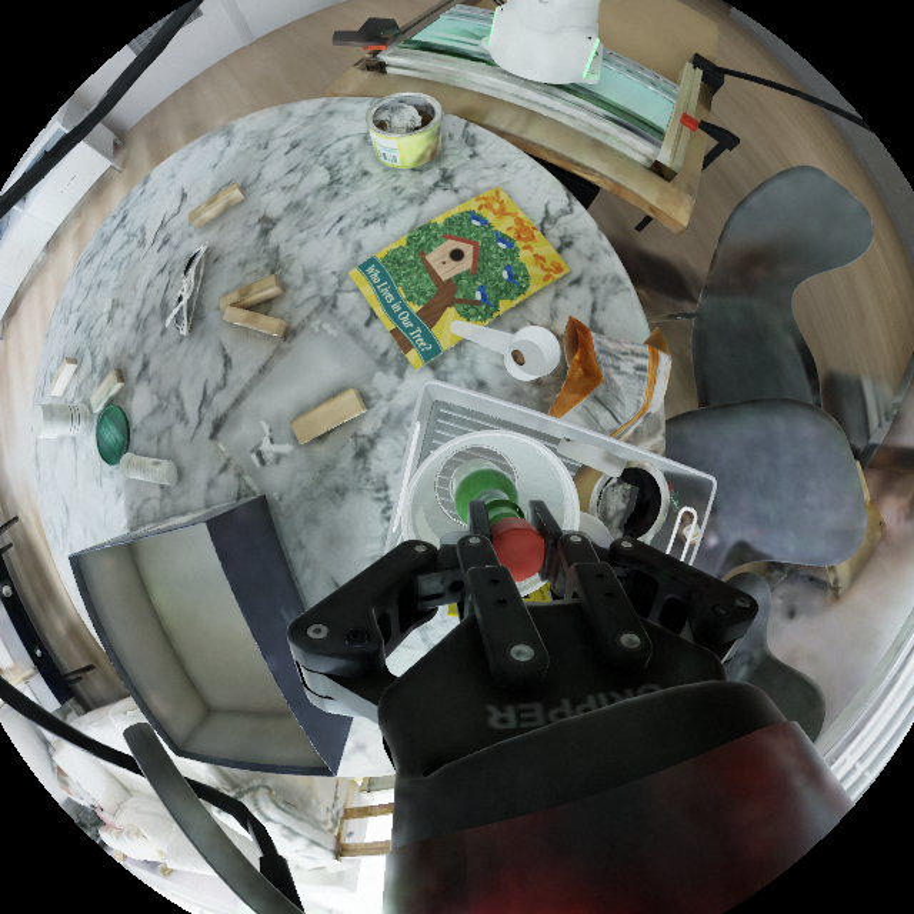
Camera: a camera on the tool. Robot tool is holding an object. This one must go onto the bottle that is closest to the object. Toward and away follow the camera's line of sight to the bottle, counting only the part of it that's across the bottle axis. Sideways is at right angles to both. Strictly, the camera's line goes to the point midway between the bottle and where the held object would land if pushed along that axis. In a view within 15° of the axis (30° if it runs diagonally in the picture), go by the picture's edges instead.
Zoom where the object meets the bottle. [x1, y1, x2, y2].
[440, 440, 590, 590]
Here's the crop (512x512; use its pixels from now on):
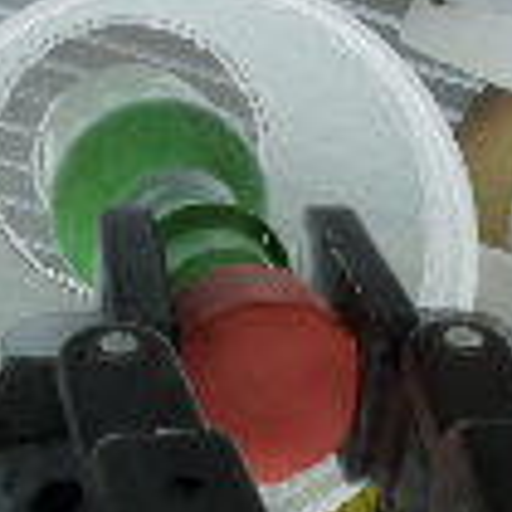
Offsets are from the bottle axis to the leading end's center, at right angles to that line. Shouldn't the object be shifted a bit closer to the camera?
No
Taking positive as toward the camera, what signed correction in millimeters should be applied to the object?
-5.1 mm
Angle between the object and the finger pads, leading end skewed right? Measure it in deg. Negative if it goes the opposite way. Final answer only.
-0.1
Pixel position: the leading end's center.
(243, 352)
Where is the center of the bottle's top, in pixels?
(222, 314)
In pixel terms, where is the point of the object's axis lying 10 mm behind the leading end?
(258, 382)
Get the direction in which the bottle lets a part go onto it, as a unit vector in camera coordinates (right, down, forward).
[-0.02, -0.08, 1.00]
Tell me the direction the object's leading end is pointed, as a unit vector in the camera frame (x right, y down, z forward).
[-0.04, -0.13, 0.99]
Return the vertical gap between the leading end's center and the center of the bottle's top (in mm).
32.0
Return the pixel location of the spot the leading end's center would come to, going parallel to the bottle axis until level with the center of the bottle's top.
(207, 285)
